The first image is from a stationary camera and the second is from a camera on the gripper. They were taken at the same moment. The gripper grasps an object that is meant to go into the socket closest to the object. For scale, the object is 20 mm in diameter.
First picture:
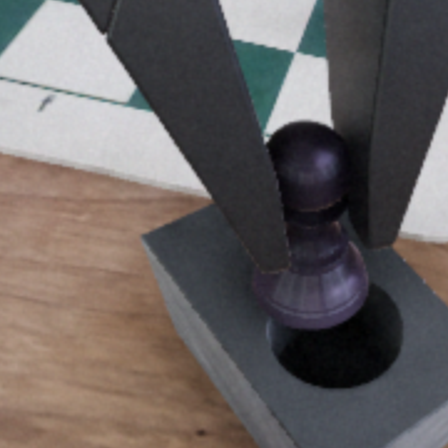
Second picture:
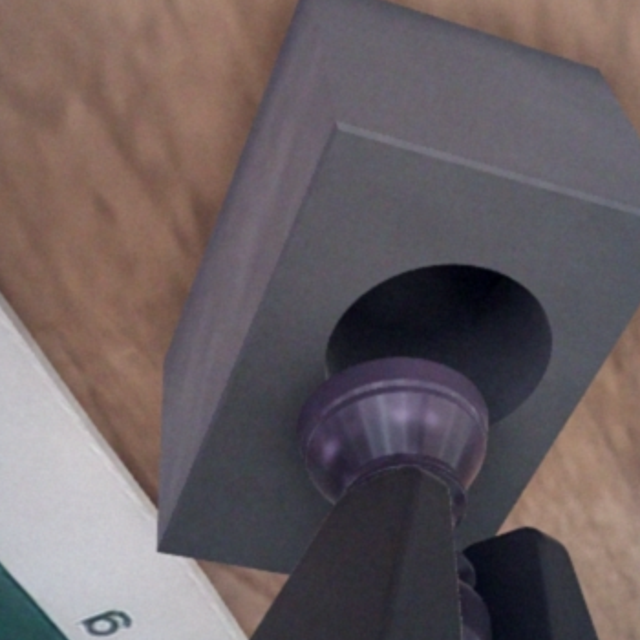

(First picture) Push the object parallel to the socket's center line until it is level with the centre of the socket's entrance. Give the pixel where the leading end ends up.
[311, 285]
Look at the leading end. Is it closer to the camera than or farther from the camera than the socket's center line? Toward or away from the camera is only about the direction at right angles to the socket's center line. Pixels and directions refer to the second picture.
Farther
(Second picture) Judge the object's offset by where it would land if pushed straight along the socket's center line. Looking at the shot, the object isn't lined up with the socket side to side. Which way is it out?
Left
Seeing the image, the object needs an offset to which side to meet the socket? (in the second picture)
The right
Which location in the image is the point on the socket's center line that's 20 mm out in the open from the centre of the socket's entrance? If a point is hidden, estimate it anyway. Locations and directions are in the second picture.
[475, 504]
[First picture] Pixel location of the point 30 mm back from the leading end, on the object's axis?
[306, 140]
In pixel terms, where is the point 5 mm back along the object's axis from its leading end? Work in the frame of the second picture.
[397, 462]
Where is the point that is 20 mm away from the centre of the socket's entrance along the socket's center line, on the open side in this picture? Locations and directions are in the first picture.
[342, 253]
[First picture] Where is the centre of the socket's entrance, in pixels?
[336, 327]
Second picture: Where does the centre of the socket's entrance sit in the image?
[439, 357]
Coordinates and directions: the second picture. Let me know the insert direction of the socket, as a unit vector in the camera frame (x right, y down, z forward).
[-0.10, -0.57, 0.81]
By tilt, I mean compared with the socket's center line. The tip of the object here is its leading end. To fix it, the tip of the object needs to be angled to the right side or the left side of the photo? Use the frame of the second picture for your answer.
It needs to be angled to the left side.
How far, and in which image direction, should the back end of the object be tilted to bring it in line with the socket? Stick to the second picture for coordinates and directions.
2° to the right
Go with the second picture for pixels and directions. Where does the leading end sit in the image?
[392, 426]
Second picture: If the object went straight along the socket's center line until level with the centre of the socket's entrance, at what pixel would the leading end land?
[391, 421]
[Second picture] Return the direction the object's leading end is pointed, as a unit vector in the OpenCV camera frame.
[-0.07, -0.61, 0.79]
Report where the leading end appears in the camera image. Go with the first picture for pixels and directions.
[311, 283]
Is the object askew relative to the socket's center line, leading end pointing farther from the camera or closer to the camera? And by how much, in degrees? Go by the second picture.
Closer, 2°
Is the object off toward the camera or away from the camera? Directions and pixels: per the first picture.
away from the camera
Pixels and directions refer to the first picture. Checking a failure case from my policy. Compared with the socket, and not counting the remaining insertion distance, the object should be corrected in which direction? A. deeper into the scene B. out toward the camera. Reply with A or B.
B
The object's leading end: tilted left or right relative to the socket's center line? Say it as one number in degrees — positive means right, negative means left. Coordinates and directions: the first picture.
1
